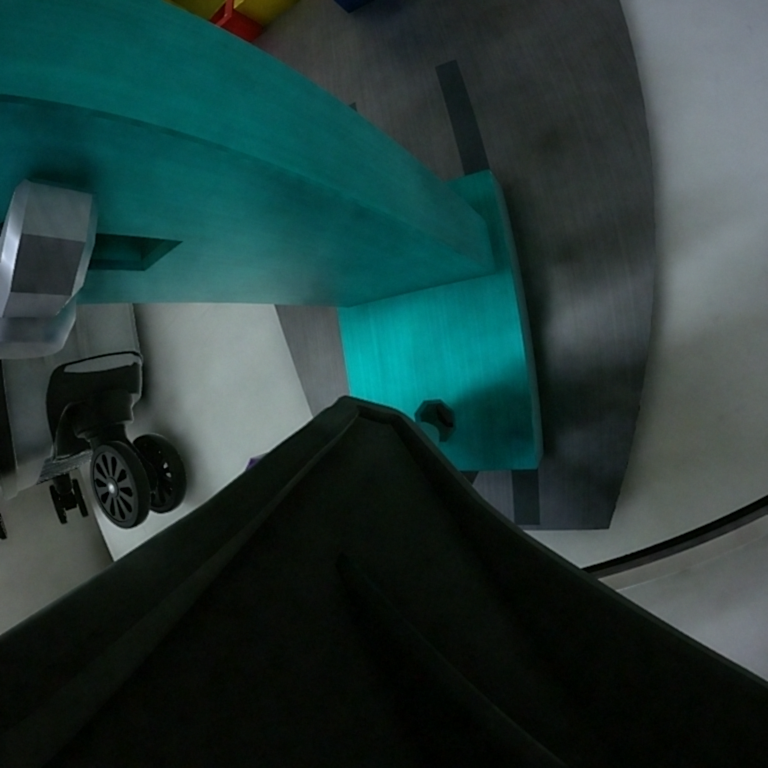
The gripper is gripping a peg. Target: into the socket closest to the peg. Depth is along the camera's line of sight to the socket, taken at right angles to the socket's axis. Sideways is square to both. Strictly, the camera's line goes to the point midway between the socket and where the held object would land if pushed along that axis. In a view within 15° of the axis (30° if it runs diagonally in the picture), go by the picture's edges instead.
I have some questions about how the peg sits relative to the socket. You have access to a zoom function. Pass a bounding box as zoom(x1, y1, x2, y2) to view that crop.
zoom(380, 360, 500, 480)
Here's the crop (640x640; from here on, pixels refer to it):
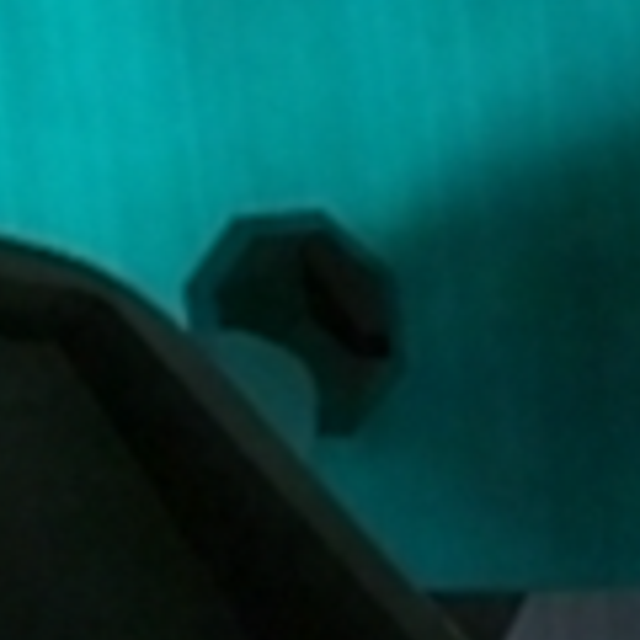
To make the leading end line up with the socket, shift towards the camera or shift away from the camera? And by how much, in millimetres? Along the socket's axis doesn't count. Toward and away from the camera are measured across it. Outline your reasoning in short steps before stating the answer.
Leading end at (270, 394), socket at (291, 326)
Gap along the axis ≈ 0.6 mm
Pushed straight in, it lands at (275, 391)
Its miss has a component of 46.4 px away from the camera
Scale that way ≈ 17.92 px/mm
Offset = 46.4 / 17.92 = 2.6 mm
Final answer: towards, 2.6 mm
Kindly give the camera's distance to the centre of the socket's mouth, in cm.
10.2 cm
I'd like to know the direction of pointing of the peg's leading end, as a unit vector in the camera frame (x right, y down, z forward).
[0.49, -0.11, 0.86]
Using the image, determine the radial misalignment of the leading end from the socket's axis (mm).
3.5 mm
